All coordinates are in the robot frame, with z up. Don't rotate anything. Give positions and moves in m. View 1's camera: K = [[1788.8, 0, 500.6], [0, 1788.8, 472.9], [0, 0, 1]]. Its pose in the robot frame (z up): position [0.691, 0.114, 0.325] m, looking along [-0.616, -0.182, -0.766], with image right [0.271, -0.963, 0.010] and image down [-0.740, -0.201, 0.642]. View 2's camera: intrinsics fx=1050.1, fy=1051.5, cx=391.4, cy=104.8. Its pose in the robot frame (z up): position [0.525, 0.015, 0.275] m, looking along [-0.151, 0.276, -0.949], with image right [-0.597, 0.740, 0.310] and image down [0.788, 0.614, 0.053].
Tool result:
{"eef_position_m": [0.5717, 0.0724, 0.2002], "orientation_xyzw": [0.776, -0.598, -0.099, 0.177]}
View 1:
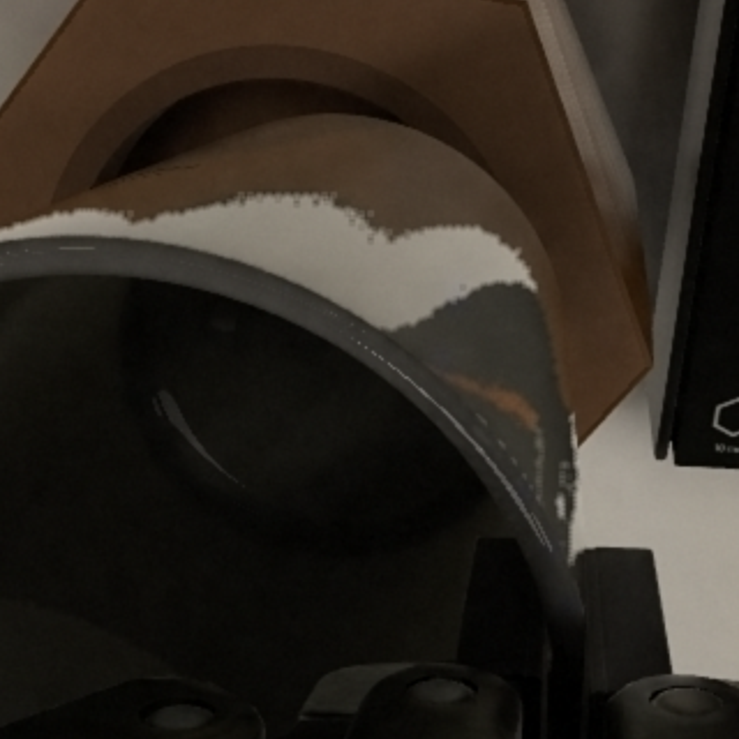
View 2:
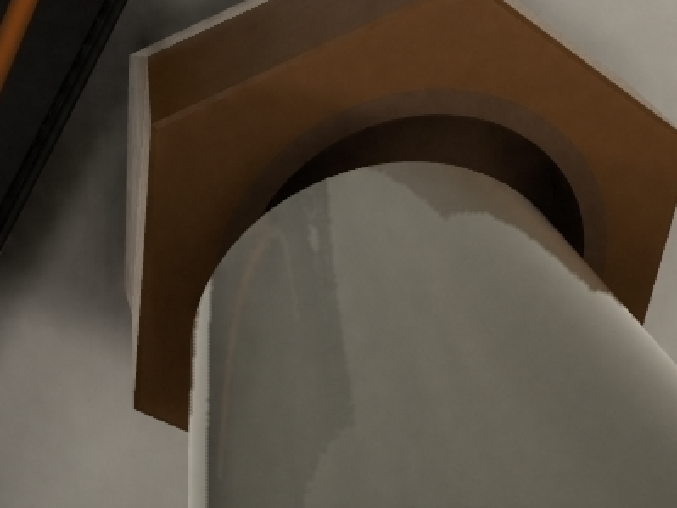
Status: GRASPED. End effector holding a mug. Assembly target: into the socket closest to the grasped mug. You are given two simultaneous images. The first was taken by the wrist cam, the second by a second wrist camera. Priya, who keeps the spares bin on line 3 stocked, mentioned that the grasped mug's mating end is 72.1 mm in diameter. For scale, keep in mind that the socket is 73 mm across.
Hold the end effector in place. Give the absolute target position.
[0.5717, 0.0724, 0.2002]
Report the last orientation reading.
[0.776, -0.598, -0.099, 0.177]
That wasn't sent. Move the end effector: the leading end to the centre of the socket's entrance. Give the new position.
[0.5592, 0.0813, 0.1739]
